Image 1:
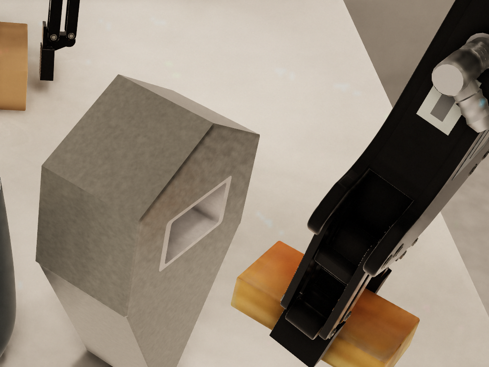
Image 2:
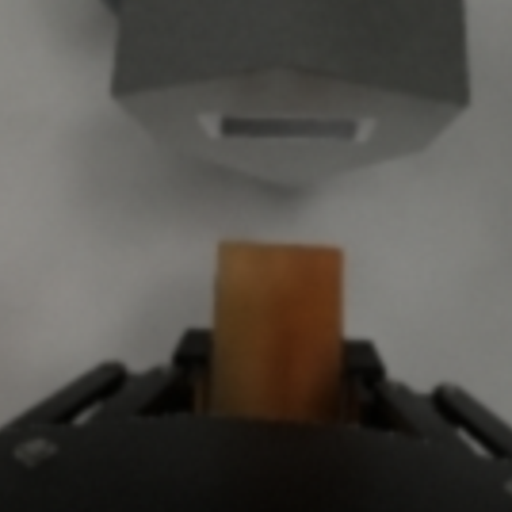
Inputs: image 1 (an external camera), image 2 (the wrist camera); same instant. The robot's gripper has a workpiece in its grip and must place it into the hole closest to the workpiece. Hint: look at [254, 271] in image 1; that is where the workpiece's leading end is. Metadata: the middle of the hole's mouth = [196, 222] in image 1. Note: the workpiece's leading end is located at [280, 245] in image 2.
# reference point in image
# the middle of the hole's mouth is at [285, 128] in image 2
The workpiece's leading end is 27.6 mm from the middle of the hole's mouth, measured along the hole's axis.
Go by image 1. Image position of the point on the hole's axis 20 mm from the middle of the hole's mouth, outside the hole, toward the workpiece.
[240, 247]

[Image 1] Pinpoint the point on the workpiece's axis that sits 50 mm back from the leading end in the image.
[374, 341]

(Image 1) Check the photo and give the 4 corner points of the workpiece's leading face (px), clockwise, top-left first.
[236, 276], [279, 238], [271, 267], [228, 306]

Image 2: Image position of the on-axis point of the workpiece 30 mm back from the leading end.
[276, 378]

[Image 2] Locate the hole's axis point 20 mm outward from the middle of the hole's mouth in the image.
[282, 210]

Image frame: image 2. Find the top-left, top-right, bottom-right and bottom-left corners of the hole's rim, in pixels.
[209, 115], [362, 120], [354, 140], [220, 136]

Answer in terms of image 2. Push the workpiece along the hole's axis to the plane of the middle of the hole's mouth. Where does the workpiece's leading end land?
[284, 135]

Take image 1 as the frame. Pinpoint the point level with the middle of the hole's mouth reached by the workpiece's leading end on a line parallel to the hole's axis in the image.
[193, 236]

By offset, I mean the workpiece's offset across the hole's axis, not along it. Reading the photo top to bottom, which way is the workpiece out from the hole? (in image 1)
Toward the bottom

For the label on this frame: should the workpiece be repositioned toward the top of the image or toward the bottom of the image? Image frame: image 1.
Top

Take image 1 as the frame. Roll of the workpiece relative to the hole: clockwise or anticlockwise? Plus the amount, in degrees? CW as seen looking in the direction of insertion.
clockwise, 0.4 degrees

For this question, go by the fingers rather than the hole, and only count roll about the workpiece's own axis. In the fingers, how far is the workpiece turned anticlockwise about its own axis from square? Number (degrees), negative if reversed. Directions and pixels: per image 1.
1.2

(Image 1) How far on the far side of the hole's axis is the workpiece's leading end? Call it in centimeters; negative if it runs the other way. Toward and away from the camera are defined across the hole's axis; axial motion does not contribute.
0.40

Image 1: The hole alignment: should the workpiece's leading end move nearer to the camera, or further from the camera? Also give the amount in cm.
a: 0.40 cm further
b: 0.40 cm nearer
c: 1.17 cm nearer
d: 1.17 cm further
b

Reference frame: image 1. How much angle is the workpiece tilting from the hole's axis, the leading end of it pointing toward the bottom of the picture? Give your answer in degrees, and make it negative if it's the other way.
-0.2
